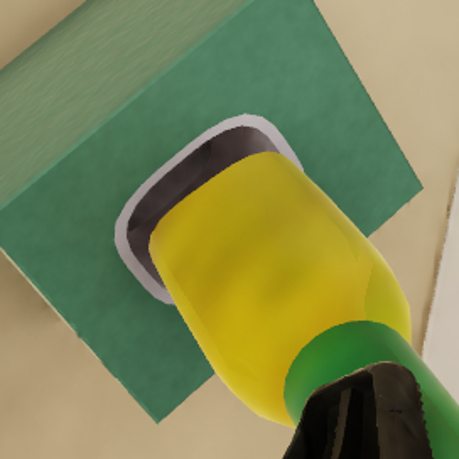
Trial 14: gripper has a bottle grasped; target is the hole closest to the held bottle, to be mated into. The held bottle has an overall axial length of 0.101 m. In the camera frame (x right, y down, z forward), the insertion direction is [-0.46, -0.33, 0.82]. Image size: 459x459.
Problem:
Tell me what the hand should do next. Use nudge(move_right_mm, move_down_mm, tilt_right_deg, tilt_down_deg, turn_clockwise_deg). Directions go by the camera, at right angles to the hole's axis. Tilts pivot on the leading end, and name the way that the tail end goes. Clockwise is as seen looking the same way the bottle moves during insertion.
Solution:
nudge(0.4, 0.1, 8, -6, 0)
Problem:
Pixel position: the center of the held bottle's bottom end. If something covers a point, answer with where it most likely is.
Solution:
(231, 223)
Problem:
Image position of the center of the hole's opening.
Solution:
(213, 210)
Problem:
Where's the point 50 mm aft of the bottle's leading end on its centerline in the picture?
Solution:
(335, 363)
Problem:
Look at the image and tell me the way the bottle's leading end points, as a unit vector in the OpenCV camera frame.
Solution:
[-0.33, -0.44, 0.84]
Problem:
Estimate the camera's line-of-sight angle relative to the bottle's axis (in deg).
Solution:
28°
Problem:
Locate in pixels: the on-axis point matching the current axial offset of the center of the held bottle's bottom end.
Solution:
(233, 223)
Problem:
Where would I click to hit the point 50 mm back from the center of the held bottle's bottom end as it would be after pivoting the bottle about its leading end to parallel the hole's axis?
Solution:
(386, 322)
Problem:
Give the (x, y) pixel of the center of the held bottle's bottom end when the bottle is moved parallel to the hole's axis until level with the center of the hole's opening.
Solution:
(211, 210)
